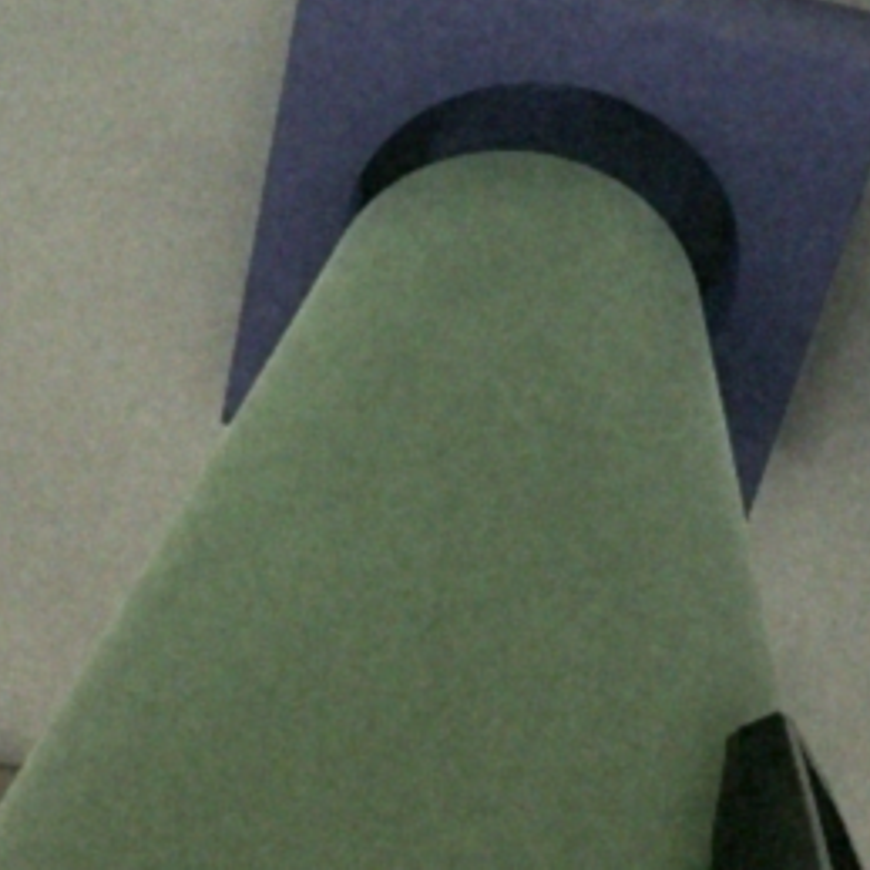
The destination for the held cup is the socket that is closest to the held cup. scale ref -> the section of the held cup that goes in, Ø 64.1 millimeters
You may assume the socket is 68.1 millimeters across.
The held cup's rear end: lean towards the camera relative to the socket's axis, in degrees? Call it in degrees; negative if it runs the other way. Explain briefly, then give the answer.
If it were straight, the held cup would be seen about 37° from end-on
It's seen about 37° from end-on
Its rear end leans 37 - 37 = 0°
Answer: 0
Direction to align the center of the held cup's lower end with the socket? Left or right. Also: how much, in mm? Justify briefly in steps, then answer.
Leading end at [515, 306], socket at [540, 260]
Gap along the axis ≈ 9.9 mm
Pushed straight in, it lands at [521, 271]
Its miss has a component of 17.5 px left
Scale that way ≈ 5.86 px/mm
Offset = 17.5 / 5.86 = 3.0 mm
Answer: right, 3.0 mm
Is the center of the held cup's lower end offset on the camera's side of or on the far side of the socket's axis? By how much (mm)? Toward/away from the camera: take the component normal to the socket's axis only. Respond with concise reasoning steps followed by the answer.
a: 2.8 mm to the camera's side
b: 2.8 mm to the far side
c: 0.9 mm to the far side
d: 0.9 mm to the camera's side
Leading end at [515, 306], socket at [540, 260]
Gap along the axis ≈ 9.9 mm
Pushed straight in, it lands at [521, 271]
Its miss has a component of 13.8 px away from the camera
Scale that way ≈ 4.96 px/mm
Offset = 13.8 / 4.96 = 2.8 mm
Answer: b
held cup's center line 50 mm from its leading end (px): [474, 538]
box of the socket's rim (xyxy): [341, 82, 740, 422]
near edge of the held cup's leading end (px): [541, 148]
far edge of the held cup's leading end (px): [490, 451]
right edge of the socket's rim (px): [736, 291]
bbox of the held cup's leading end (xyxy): [333, 146, 697, 453]
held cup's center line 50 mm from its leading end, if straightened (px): [473, 537]
